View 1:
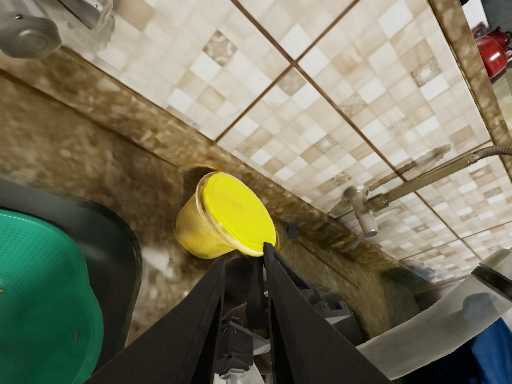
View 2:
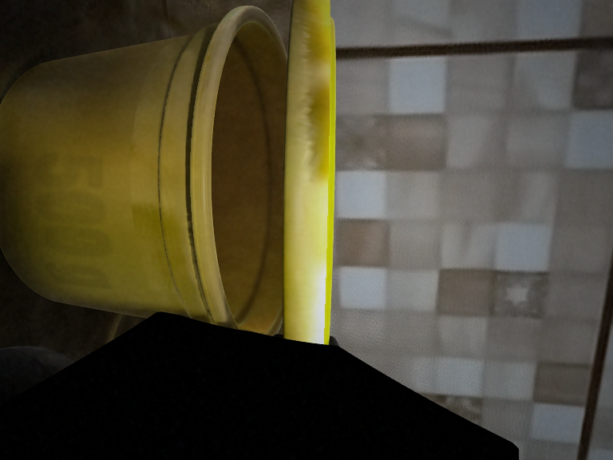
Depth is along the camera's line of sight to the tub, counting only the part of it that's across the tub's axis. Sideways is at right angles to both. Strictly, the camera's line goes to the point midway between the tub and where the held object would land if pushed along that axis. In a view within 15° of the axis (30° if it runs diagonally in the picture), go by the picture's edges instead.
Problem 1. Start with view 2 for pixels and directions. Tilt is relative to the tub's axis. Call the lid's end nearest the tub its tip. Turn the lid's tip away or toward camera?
away

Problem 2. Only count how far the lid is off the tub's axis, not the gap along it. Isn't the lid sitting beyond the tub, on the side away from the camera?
No

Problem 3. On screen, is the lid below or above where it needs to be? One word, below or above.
below

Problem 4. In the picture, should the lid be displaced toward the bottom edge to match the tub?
No
